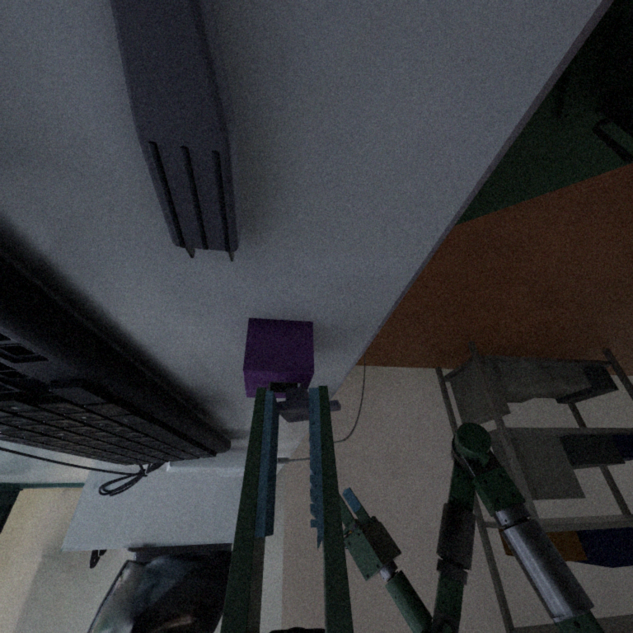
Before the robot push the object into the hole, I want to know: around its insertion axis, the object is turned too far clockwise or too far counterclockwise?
Too far counterclockwise
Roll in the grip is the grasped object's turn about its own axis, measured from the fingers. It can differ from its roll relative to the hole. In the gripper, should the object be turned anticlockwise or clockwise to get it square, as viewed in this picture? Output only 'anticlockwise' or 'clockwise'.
clockwise
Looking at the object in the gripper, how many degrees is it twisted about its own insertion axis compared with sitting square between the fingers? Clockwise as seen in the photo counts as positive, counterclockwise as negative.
-15°
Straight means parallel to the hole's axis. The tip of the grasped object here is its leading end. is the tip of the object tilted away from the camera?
yes
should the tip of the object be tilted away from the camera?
no
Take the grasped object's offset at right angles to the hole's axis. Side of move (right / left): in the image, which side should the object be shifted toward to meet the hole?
Left
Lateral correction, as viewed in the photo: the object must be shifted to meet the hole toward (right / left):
Left
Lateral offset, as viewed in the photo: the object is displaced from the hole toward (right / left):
Right
